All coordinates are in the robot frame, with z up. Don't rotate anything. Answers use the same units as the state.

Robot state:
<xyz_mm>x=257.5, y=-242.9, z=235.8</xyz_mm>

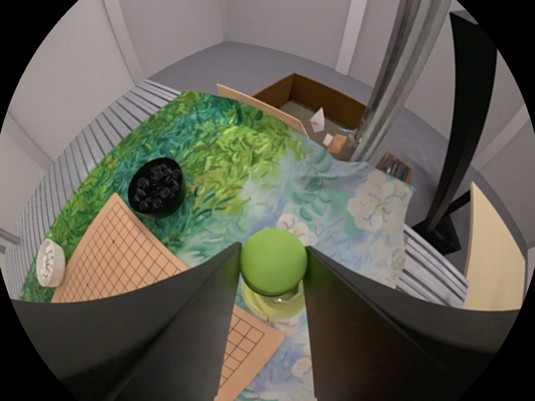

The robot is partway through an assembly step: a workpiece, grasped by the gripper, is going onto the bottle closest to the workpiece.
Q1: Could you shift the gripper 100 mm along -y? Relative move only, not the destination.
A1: x=0.0, y=-100.0, z=0.0
